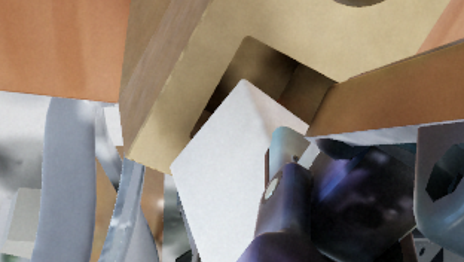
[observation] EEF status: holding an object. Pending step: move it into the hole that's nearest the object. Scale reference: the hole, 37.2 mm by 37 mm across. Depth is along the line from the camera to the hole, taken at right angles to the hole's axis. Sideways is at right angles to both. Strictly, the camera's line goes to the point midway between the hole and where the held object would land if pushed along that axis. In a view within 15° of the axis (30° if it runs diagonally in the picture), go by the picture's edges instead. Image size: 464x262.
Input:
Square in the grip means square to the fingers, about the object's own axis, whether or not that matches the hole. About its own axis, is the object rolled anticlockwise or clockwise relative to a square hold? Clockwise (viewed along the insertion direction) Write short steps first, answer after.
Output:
Across its leading end, its midline runs from [213, 194] to [287, 109]
Square in the fingers, that would run from [219, 198] to [281, 105]
So it's rolled about 8° clockwise
=> Clockwise
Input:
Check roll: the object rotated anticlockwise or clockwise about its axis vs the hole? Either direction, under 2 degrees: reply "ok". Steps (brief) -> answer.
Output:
Across its leading end, its midline runs from [213, 194] to [287, 109]
Matched to the hole, that would run from [220, 198] to [280, 104]
So it's rolled about 9° clockwise
=> Clockwise
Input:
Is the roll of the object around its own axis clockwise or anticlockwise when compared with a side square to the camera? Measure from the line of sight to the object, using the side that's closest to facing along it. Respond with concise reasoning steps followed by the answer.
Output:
Across its leading end, its midline runs from [213, 194] to [287, 109]
Square to the camera, that would run from [195, 174] to [304, 131]
So it's rolled about 31° anticlockwise
=> Anticlockwise
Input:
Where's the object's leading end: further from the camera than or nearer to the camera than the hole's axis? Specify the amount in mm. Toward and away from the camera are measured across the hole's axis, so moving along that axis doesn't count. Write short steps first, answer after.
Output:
Leading end at [249, 152], hole at [266, 111]
Gap along the axis ≈ 9.3 mm
Pushed straight in, it lands at [242, 139]
Its miss has a component of 12.2 px further from the camera
Scale that way ≈ 2.79 px/mm
Offset = 12.2 / 2.79 = 4.4 mm
=> 4.4 mm further
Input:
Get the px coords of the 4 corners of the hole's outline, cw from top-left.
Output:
[246, 33], [343, 85], [284, 179], [187, 137]
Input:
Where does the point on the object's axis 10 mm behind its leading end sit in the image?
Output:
[256, 169]
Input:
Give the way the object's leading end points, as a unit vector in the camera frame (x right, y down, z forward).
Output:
[-0.18, -0.42, 0.89]
